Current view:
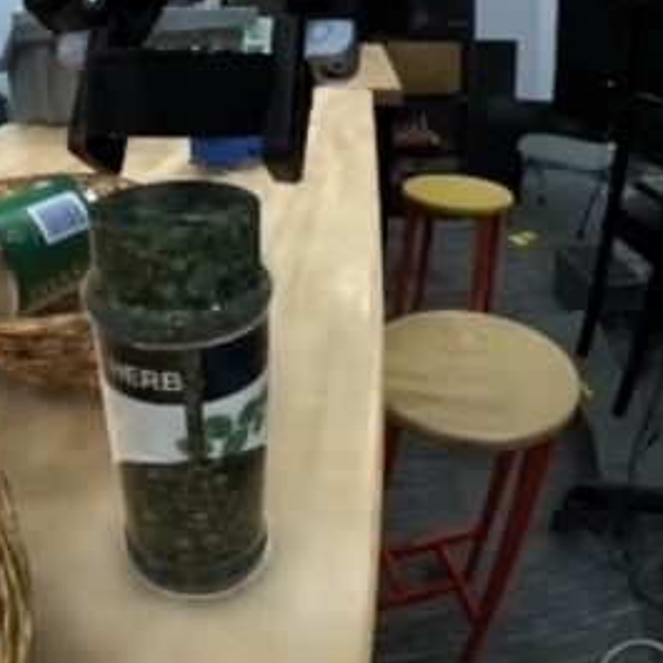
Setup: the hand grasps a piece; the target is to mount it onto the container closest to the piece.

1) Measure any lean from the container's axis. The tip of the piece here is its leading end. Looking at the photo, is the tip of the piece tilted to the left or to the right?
To the left.
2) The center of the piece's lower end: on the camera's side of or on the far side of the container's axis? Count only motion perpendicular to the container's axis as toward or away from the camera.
far side
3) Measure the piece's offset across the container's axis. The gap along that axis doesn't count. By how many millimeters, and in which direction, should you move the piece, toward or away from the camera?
14.1 mm toward the camera
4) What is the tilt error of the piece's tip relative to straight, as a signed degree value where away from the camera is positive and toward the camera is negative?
-8°
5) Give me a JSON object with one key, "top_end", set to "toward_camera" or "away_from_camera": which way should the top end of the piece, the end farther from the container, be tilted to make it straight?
{"top_end": "toward_camera"}
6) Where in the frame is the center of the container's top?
(173, 204)
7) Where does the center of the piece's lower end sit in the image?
(182, 131)
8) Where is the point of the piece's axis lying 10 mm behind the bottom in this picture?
(182, 92)
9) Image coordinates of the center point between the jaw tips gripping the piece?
(178, 176)
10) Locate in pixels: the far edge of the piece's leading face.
(180, 126)
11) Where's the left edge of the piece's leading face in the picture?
(84, 132)
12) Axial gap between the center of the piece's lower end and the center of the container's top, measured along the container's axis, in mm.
14.6 mm
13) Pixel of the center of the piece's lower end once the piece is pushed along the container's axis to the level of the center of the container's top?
(185, 186)
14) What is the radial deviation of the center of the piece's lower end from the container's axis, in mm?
14.5
